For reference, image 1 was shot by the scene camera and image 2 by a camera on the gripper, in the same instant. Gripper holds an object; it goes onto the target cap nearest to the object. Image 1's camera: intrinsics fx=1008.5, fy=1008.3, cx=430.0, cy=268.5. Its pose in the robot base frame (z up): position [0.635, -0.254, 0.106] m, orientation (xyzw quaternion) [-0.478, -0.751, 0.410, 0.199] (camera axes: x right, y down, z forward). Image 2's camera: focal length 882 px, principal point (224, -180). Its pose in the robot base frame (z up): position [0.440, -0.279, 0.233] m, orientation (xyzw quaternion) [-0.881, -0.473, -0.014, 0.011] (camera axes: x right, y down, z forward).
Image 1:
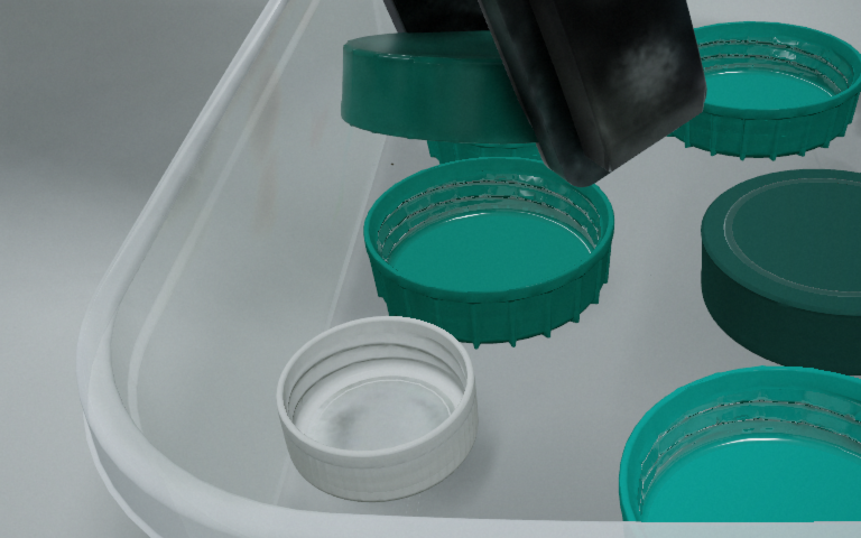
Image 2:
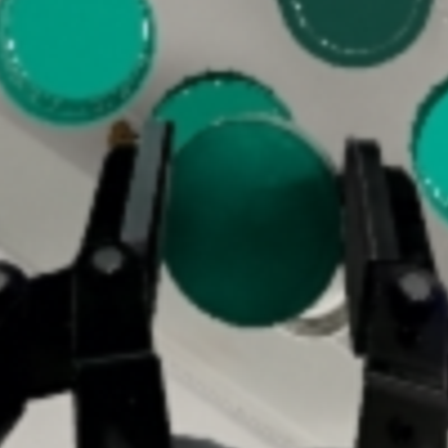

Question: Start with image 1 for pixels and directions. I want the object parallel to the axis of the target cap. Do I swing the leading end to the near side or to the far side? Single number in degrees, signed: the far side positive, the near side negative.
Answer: 18
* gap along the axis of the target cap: 22 mm
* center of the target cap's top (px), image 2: (220, 160)
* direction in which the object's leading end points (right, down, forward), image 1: [-0.01, 0.95, 0.31]
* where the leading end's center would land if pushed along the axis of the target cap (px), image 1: (494, 243)
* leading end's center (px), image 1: (485, 116)
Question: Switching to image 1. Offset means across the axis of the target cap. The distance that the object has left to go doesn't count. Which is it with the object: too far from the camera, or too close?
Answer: Too close to the camera, 8 mm.
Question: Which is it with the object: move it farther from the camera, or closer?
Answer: Move it farther from the camera, 8 mm.
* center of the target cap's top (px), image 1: (487, 216)
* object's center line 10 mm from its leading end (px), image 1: (487, 46)
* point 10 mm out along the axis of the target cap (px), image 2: (221, 176)
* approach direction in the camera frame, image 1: [0.09, 0.81, 0.58]
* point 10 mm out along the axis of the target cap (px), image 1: (483, 163)
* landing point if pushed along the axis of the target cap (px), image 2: (249, 172)
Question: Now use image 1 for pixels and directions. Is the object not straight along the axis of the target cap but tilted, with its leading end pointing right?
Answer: no
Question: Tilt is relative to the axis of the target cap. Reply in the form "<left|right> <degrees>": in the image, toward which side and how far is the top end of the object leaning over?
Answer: right 5
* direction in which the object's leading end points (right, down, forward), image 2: [0.19, 0.24, 0.95]
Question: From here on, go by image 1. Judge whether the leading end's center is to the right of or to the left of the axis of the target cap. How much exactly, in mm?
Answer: right, 1 mm
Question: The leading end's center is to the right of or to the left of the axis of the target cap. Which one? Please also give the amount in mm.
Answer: right, 1 mm
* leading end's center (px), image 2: (255, 212)
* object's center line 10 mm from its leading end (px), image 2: (248, 221)
